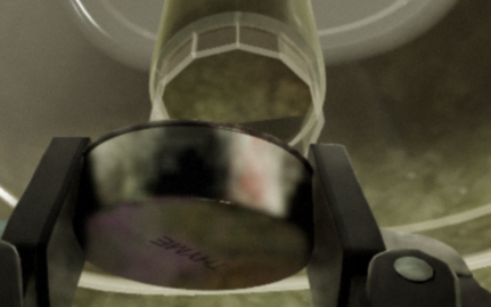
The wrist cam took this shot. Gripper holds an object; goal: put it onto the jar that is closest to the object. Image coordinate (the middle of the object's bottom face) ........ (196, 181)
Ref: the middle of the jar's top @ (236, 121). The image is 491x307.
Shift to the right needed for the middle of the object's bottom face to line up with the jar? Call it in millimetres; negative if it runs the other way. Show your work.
Leading end at (196, 181), jar at (236, 121)
Gap along the axis ≈ 22.5 mm
Pushed straight on, it lands at (201, 116)
Its miss has a component of 34.9 px to the left
Scale that way ≈ 4.61 px/mm
Offset = 34.9 / 4.61 = 7.6 mm
Answer: +7.6

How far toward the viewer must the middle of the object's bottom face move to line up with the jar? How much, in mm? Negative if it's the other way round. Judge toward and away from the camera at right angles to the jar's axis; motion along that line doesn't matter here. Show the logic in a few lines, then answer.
Leading end at (196, 181), jar at (236, 121)
Gap along the axis ≈ 22.5 mm
Pushed straight on, it lands at (201, 116)
Its miss has a component of 3.6 px toward the viewer
Scale that way ≈ 3.86 px/mm
Offset = 3.6 / 3.86 = 0.9 mm
Answer: -0.9

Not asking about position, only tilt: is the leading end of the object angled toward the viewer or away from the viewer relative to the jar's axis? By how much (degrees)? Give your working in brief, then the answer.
If it were straight, the object would be seen about 39° from end-on
It's seen about 63° from end-on
Its tail end leans 63 - 39 = 24° away from the viewer, so its leading end points toward the viewer
Answer: 24 degrees toward

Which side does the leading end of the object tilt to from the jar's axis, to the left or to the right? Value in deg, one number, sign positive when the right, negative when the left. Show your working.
Leading end at (196, 181)
10 mm back along its center line: (192, 230)
If it were straight, that would be at (193, 216)
The difference has a component of 0.4 px to the left
At about 5.59 px/mm, that's 0.4 / 5.59 = 0.1 mm
Its tail end leans asin(0.1 / 10) = 1° that way, so its leading end points to the right
Answer: +1

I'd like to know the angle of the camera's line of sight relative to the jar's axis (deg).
34

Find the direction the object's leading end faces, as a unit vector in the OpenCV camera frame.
[0.06, -0.84, 0.54]

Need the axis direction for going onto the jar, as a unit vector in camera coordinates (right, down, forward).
[0.05, -0.55, 0.84]
